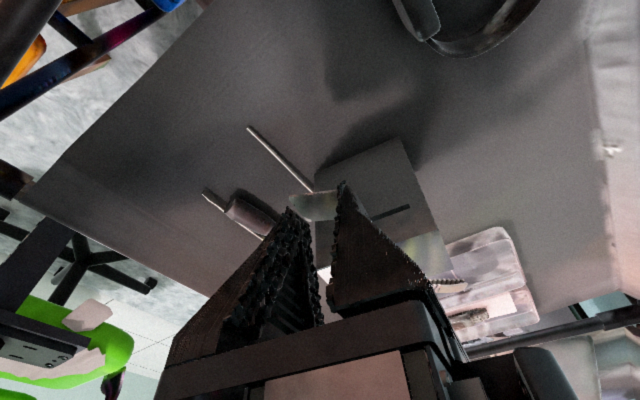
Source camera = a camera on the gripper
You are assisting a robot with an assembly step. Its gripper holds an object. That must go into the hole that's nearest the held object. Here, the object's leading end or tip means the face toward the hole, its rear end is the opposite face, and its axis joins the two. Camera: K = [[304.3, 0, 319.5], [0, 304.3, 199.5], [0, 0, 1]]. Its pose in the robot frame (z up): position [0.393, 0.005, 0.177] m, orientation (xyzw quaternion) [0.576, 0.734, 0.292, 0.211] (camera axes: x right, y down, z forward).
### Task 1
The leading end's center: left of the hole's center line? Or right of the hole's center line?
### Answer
left
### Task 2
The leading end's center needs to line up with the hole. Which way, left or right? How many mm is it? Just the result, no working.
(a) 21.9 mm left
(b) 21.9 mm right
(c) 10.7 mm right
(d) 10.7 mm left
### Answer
b
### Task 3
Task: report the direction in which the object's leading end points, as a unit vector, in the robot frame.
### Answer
[0.74, 0.67, -0.01]
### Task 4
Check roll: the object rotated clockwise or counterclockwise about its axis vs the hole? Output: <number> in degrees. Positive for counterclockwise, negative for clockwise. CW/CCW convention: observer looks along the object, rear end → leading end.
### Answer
-20.4
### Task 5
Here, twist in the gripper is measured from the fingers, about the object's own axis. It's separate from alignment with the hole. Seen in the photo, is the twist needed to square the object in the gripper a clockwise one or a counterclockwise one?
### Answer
It's a counterclockwise twist.
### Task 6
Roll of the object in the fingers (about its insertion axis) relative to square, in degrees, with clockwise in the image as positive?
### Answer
21.1°
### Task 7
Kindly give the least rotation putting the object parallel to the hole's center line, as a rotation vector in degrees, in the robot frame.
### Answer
[0, 0, 0]
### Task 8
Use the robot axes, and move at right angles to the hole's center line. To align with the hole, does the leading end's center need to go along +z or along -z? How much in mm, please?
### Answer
8.6 mm -z
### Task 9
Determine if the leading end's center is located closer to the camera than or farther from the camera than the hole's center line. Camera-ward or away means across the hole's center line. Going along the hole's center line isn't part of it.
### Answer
closer
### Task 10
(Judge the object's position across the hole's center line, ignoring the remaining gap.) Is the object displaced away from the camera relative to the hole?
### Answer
No
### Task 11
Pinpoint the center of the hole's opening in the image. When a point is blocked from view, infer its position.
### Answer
(380, 216)
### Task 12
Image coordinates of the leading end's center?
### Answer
(331, 219)
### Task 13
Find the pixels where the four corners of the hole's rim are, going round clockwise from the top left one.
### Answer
(353, 224), (409, 203), (410, 207), (353, 228)
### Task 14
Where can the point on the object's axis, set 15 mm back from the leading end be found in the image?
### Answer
(317, 199)
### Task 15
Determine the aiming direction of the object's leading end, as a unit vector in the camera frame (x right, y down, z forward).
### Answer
[0.47, 0.64, 0.61]
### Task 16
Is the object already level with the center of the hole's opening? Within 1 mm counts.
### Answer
no
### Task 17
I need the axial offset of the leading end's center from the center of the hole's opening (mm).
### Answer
19.1
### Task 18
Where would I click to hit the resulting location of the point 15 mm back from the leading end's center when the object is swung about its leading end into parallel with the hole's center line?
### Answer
(317, 199)
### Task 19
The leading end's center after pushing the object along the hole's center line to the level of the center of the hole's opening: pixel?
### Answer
(347, 240)
